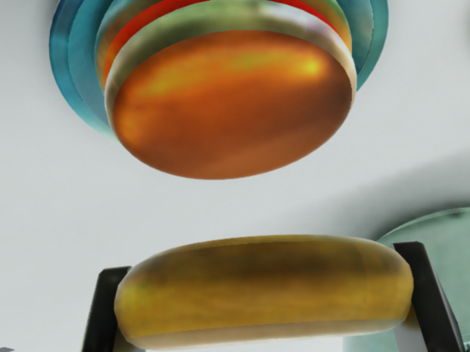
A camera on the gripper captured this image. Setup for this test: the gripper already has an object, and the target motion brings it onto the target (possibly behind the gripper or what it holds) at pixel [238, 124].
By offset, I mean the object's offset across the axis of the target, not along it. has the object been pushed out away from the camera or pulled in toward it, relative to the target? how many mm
pulled in toward the camera, 1.6 mm

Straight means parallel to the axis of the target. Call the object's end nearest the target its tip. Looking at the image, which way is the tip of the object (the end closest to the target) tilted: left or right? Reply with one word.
right

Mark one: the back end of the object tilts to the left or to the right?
left

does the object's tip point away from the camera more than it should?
no

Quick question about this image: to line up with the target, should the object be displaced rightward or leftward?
It should be displaced leftward.

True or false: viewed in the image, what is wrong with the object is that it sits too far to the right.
True
